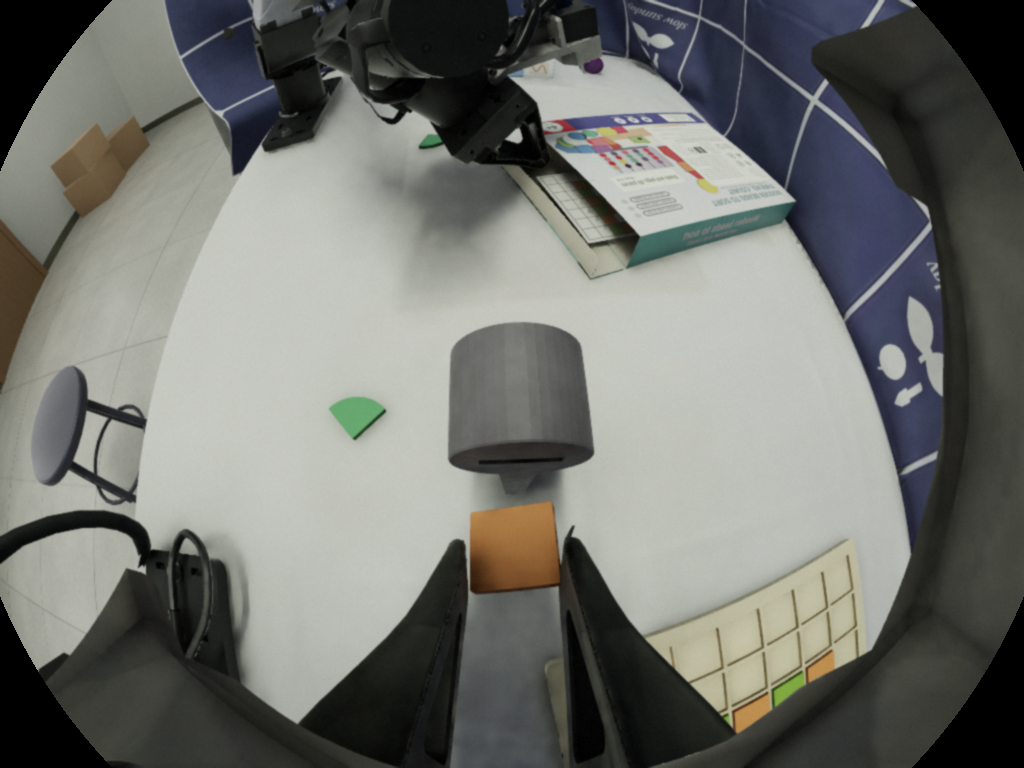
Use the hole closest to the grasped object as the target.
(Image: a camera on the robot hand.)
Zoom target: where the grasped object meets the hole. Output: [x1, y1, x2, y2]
[410, 450, 600, 640]
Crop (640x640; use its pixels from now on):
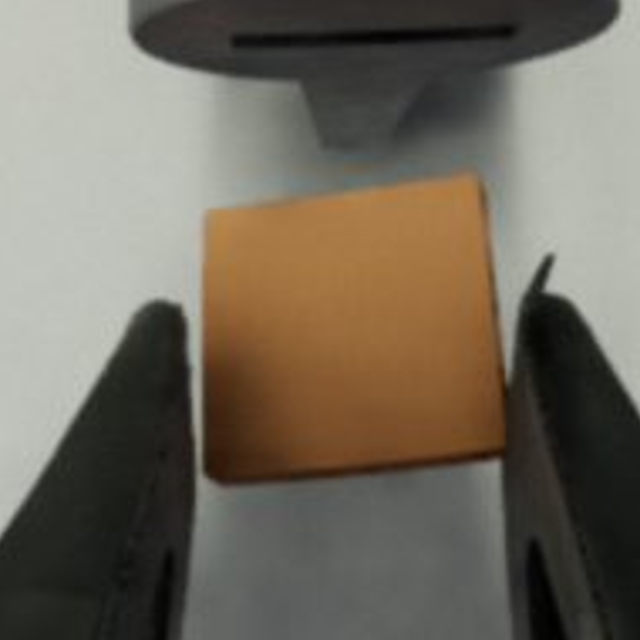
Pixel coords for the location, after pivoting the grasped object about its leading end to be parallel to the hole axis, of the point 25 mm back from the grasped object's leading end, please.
(354, 469)
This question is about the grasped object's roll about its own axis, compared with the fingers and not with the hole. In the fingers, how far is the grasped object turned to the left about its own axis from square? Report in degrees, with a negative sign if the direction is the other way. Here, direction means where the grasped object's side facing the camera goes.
14.5
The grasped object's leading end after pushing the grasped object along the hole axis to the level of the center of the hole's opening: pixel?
(336, 39)
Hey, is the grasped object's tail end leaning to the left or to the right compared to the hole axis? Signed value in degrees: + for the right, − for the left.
0.8
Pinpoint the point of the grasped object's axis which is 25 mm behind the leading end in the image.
(356, 463)
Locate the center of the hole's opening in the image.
(375, 37)
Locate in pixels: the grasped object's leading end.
(342, 200)
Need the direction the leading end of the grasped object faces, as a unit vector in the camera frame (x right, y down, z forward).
[-0.05, -0.71, 0.70]
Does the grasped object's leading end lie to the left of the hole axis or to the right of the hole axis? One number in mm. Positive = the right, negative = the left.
-3.7
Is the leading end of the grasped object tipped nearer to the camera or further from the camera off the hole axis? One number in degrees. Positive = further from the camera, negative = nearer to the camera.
20.2
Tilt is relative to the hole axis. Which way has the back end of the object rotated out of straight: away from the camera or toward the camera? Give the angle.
Toward the camera, 20.2°
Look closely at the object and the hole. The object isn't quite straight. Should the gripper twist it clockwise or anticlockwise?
clockwise
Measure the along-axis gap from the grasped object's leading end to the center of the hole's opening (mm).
15.3 mm
